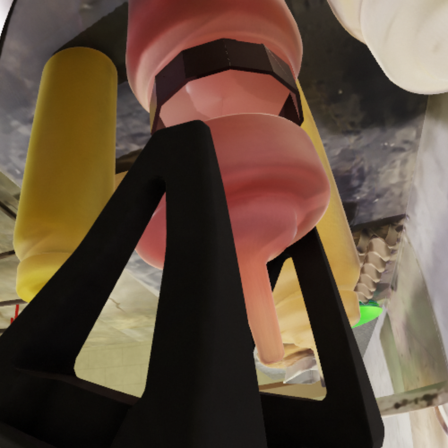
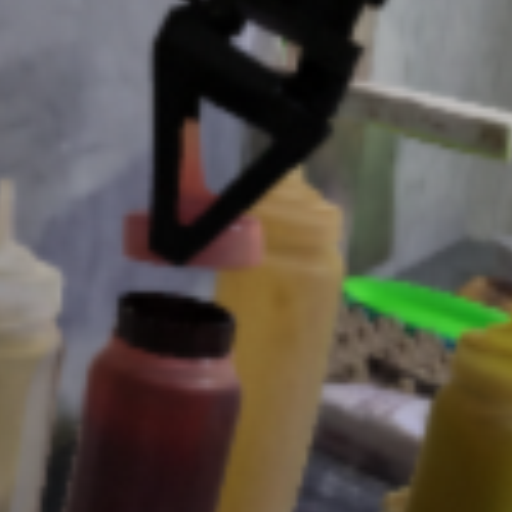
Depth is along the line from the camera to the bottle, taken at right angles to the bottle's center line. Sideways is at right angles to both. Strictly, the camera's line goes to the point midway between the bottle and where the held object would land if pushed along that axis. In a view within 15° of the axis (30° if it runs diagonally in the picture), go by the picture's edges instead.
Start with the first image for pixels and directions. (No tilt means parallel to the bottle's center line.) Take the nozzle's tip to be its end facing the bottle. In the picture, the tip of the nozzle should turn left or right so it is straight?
right
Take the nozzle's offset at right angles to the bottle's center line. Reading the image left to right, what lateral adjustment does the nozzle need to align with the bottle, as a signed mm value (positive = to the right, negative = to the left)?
+5.6 mm
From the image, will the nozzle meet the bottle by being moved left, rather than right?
No
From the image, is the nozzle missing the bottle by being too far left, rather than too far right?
Yes
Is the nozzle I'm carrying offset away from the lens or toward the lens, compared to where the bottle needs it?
It's offset toward the lens.
